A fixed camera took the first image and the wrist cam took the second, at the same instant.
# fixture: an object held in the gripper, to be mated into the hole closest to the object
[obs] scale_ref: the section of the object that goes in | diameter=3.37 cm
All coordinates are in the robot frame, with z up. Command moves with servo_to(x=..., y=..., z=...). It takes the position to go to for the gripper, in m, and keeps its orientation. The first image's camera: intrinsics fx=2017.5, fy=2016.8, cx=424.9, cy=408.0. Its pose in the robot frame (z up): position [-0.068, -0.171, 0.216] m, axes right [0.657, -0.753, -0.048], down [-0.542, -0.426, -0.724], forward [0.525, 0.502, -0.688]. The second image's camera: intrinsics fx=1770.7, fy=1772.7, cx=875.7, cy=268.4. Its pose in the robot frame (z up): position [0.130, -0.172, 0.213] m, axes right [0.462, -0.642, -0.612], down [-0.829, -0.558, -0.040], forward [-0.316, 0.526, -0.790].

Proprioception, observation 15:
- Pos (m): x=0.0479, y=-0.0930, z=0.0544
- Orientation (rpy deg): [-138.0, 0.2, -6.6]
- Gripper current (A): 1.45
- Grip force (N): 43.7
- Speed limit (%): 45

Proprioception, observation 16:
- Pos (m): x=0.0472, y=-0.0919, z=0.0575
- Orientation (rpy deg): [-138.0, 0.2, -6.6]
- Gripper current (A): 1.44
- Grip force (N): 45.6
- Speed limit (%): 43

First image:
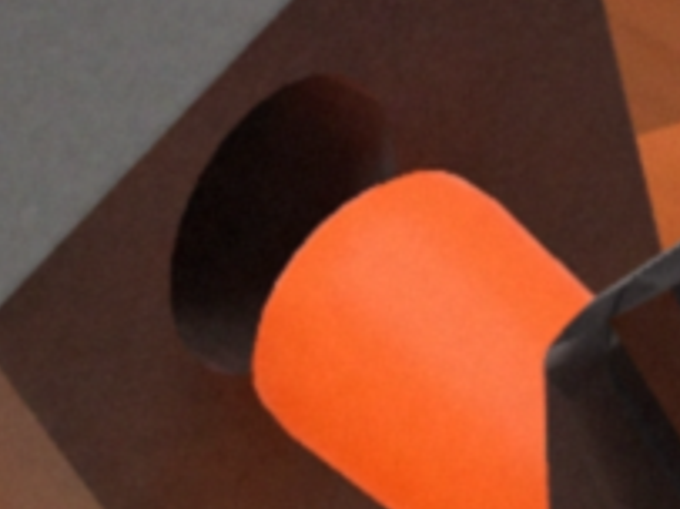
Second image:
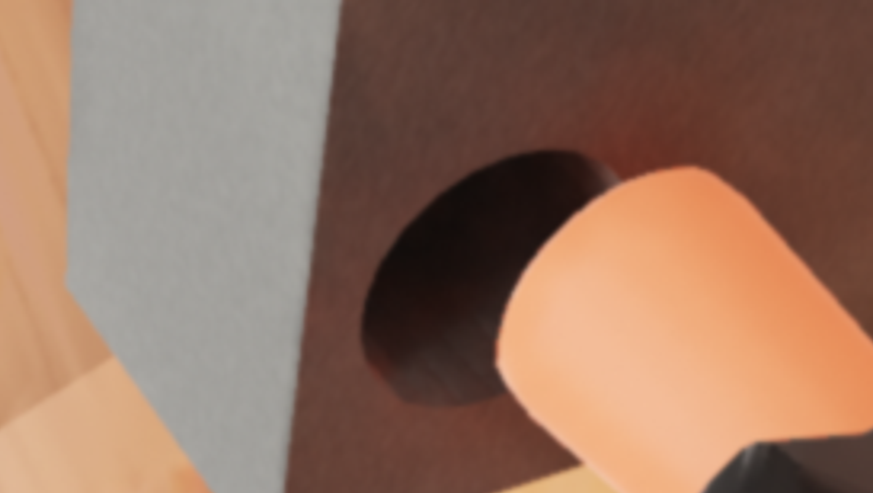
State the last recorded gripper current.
1.44 A
